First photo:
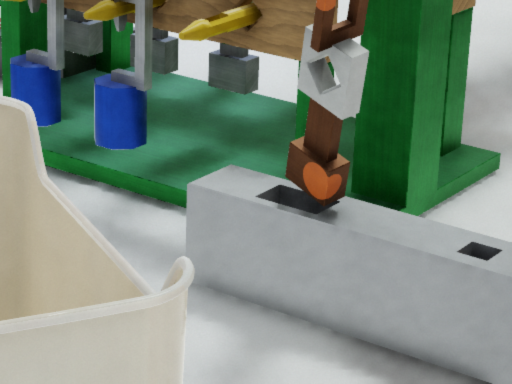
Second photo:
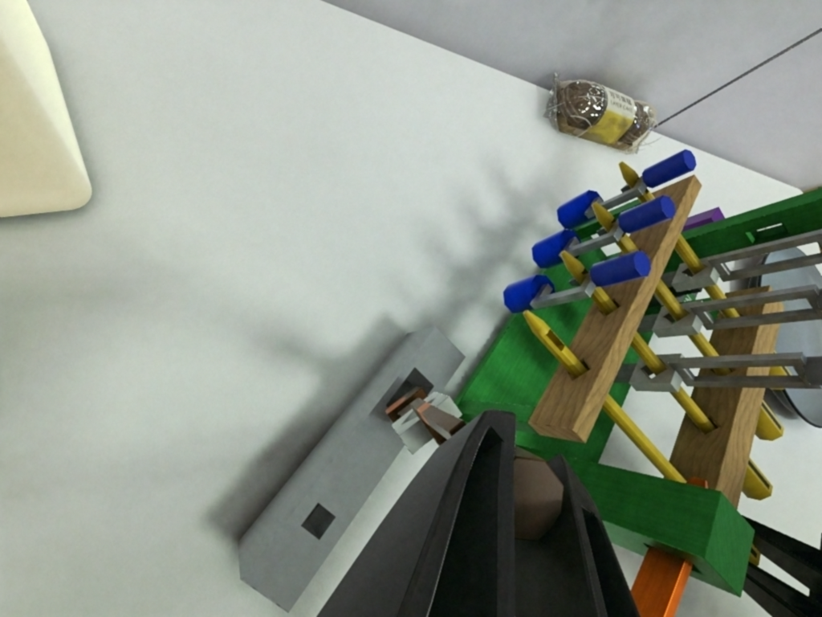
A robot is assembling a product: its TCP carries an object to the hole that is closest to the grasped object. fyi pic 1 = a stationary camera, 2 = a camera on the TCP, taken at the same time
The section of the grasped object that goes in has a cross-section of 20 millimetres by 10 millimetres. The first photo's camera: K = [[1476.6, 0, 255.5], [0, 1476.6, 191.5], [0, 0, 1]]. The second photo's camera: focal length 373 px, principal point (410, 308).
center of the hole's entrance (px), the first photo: (297, 199)
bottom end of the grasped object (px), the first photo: (314, 186)
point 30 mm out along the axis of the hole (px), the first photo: (301, 116)
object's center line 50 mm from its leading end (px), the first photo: (333, 64)
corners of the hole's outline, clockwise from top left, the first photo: (254, 196), (279, 184), (340, 201), (316, 214)
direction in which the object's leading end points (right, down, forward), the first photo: [-0.10, 0.78, 0.62]
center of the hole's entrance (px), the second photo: (410, 395)
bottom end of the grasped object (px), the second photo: (406, 406)
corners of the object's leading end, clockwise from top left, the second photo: (384, 410), (416, 385), (428, 402), (396, 427)
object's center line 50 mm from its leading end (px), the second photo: (425, 420)
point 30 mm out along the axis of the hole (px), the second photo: (439, 398)
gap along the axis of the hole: 6.8 mm
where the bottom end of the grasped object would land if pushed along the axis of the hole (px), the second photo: (400, 405)
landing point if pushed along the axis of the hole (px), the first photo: (313, 205)
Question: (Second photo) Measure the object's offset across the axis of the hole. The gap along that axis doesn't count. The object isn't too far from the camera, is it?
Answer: No, it isn't.
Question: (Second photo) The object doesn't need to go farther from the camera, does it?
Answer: Yes, it does.
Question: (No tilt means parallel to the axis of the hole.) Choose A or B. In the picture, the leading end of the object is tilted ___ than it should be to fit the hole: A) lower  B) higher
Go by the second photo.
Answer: B
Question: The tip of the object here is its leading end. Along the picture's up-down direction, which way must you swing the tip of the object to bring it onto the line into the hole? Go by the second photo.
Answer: Downward
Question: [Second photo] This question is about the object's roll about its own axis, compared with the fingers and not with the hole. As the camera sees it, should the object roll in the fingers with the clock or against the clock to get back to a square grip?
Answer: against the clock
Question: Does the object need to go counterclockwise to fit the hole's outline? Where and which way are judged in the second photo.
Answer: Yes
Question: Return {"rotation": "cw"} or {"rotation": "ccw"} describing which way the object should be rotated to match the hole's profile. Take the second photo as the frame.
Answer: {"rotation": "ccw"}
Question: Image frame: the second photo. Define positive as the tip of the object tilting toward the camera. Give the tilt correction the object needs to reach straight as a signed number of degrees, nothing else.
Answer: 17
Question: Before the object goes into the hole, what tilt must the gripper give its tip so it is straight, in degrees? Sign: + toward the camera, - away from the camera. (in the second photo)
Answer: +17°
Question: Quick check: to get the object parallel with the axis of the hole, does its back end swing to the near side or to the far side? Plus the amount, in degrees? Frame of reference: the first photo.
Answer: far side, 17 degrees
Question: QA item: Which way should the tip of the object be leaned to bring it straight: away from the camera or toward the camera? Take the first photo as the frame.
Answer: The tip should be leaned 17° toward the camera.
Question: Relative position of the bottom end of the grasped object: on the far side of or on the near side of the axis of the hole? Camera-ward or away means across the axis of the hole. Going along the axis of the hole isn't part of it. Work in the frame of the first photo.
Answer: near side
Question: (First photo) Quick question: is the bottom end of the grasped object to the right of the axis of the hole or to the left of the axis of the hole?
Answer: right
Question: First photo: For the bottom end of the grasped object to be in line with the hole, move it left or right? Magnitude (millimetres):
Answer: left, 5.6 mm
